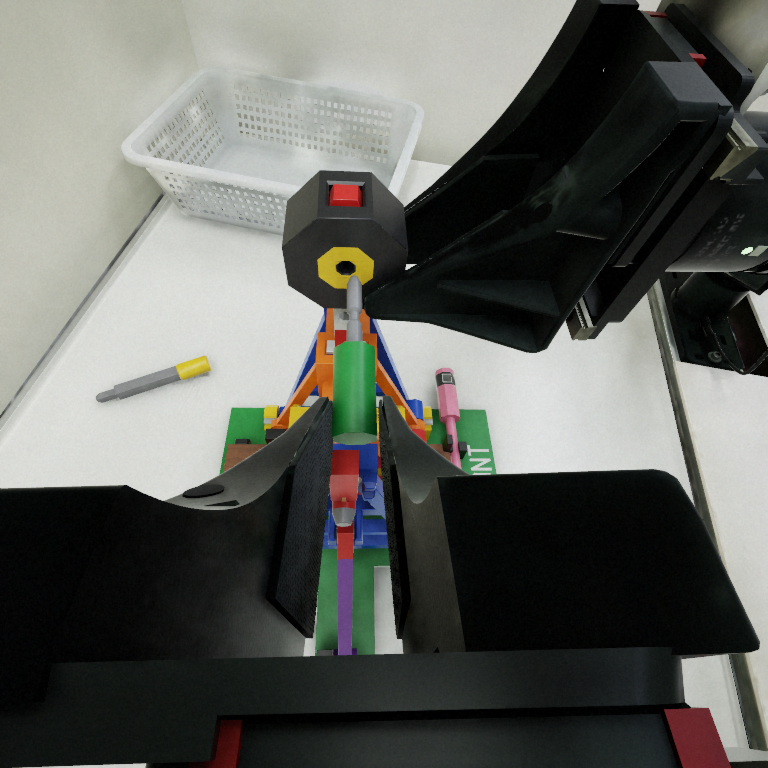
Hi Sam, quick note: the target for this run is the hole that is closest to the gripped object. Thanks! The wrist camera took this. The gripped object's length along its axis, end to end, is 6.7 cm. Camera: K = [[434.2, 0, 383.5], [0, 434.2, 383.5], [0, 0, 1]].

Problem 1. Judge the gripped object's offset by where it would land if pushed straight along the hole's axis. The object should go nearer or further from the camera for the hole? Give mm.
Nearer, 1.5 mm.

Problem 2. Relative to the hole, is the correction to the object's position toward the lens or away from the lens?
Toward the lens

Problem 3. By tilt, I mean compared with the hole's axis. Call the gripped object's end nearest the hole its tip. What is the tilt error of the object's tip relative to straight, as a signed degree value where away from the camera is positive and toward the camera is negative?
-8°

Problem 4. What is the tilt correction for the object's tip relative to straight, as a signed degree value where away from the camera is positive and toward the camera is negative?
+8°

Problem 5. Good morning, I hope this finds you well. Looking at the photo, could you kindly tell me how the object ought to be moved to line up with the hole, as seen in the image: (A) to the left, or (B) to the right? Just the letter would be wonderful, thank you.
A

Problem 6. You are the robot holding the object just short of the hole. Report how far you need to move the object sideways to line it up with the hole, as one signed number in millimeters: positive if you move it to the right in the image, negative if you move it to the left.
-3.3 mm
